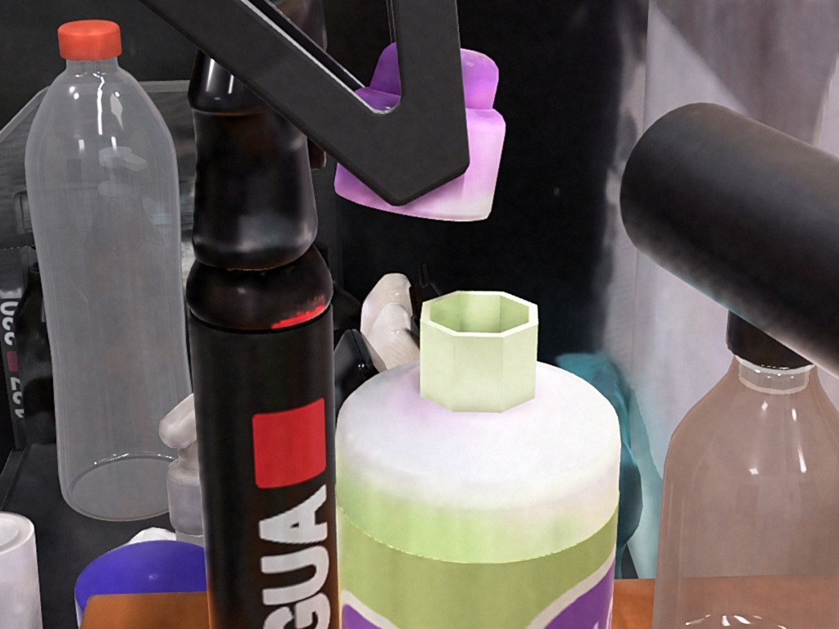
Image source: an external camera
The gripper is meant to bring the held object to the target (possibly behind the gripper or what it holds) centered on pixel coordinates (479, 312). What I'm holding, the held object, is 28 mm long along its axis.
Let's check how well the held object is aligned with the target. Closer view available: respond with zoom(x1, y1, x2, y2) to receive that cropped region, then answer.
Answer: zoom(200, 50, 660, 510)
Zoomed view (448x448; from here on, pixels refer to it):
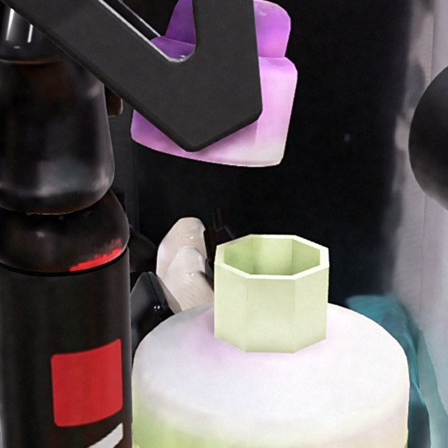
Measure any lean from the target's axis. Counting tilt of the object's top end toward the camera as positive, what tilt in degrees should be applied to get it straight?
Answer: 11°
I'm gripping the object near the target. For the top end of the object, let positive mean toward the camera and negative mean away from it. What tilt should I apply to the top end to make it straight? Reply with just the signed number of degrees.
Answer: 11
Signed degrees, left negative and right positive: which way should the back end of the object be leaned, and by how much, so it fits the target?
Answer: -10°
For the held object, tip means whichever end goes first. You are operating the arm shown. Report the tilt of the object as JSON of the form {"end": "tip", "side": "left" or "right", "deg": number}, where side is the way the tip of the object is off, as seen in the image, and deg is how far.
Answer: {"end": "tip", "side": "left", "deg": 10}
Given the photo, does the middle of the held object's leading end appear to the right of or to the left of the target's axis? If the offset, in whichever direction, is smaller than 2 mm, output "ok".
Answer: left
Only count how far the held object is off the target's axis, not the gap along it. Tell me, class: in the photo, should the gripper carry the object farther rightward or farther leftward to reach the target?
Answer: It should carry it farther rightward.
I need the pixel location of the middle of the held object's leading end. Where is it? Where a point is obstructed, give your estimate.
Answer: (205, 151)
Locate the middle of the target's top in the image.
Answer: (271, 255)
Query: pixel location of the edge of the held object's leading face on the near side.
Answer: (206, 162)
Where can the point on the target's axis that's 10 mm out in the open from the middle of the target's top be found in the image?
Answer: (272, 205)
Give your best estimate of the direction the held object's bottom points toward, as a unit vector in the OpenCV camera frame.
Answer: [-0.17, 0.96, 0.21]
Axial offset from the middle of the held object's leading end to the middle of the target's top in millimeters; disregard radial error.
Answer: 20.5 mm
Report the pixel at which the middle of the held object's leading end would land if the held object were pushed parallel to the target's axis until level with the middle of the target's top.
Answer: (206, 256)
